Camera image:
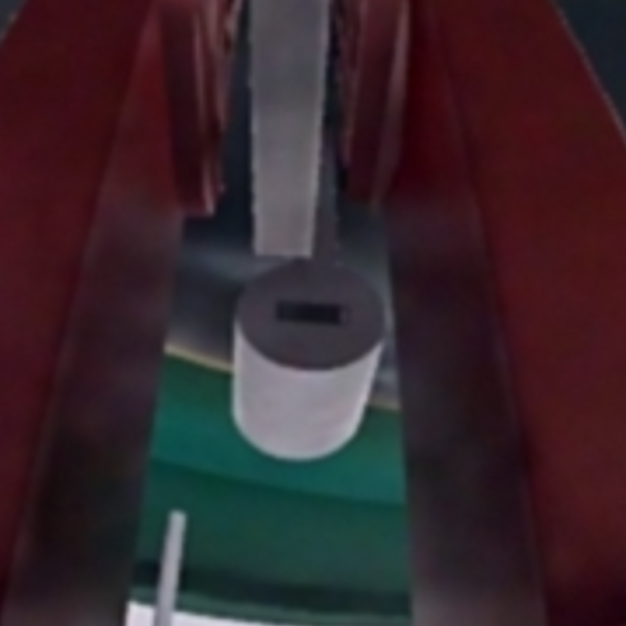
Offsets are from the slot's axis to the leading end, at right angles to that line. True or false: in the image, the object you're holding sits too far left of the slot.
True
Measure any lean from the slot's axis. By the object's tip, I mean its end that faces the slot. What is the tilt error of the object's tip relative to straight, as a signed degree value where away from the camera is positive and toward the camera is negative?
+1.9°
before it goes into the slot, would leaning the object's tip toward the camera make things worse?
no
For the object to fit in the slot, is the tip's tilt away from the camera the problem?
Yes
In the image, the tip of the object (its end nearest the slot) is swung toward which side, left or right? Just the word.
right
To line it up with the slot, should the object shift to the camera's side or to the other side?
the camera's side
